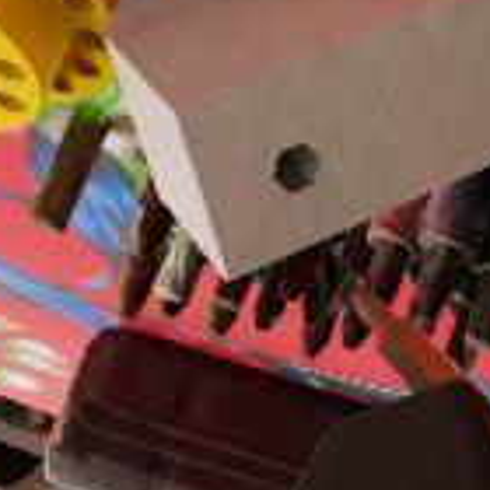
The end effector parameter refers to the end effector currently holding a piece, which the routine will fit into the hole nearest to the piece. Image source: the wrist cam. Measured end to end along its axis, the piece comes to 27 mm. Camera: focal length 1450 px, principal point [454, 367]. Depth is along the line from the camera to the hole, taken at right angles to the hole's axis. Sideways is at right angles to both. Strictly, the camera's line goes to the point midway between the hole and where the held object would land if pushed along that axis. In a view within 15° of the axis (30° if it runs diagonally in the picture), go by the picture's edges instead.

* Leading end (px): [356, 292]
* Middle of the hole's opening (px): [297, 168]
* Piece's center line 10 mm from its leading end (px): [405, 346]
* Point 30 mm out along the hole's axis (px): [431, 304]
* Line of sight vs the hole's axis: 34 degrees
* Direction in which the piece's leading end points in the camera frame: [-0.48, -0.50, 0.72]
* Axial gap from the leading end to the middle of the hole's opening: 24 mm
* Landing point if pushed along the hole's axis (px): [258, 186]
